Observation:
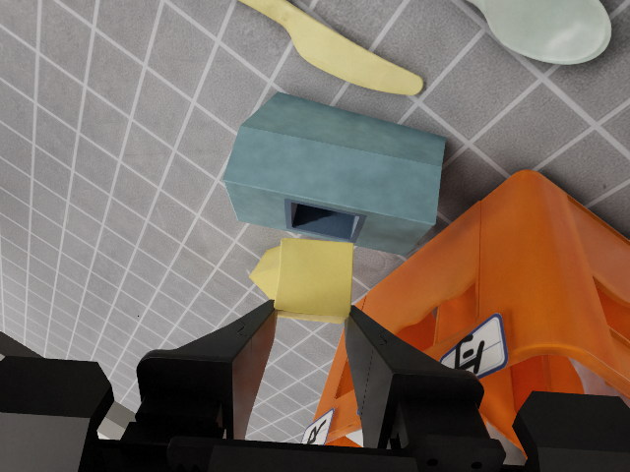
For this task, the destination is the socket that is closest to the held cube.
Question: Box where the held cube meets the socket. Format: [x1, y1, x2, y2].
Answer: [200, 140, 430, 370]
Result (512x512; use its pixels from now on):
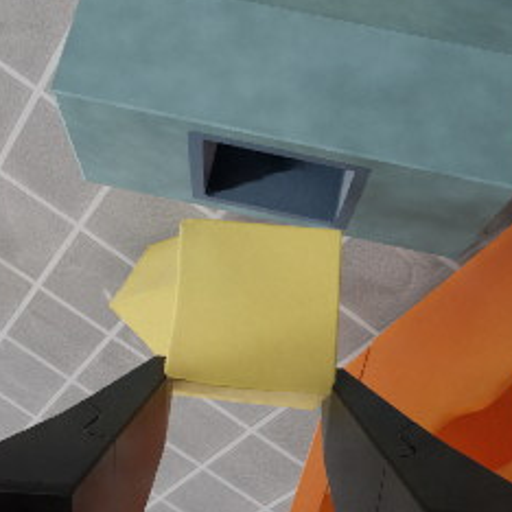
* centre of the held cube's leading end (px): (256, 246)
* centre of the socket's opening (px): (273, 184)
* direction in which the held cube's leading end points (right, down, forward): [0.06, -0.94, 0.35]
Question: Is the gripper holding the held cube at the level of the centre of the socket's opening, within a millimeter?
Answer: no
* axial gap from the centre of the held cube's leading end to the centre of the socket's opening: 20 mm
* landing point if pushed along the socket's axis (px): (273, 168)
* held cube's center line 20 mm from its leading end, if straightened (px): (238, 329)
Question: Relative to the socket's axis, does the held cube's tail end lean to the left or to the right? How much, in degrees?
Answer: 8 degrees right
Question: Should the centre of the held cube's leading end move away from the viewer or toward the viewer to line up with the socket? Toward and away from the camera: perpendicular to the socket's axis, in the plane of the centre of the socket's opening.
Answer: away
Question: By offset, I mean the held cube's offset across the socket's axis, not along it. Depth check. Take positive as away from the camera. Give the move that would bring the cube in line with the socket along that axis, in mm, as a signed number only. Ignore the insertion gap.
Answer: +10
